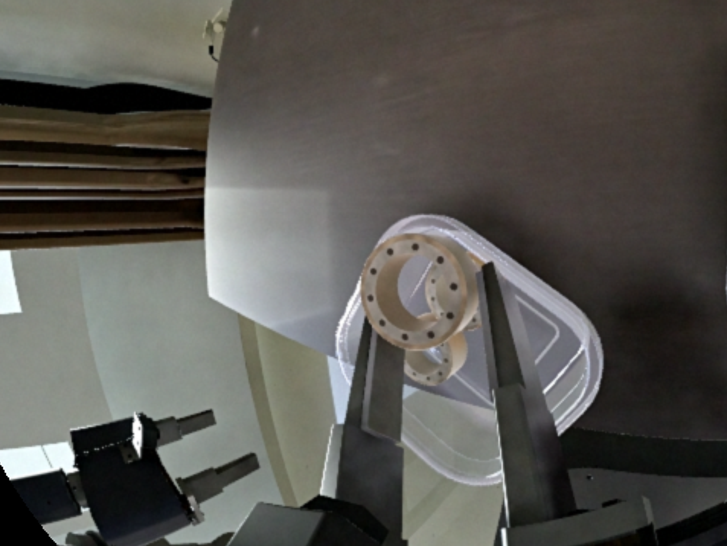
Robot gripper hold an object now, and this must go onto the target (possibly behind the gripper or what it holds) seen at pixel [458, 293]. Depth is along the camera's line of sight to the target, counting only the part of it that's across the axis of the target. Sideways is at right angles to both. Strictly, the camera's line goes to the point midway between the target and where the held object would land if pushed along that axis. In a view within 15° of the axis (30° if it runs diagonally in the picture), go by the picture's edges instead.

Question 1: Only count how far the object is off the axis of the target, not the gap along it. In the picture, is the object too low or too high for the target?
It's too high in the picture.

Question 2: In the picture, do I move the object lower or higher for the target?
Move it lower in the picture.

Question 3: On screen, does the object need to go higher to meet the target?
No

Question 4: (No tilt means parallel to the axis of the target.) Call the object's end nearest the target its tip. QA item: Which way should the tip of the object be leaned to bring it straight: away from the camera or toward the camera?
The tip should be leaned 11.7° toward the camera.

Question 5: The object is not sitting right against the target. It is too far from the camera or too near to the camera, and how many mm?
Too near to the camera, by 15.2 mm.
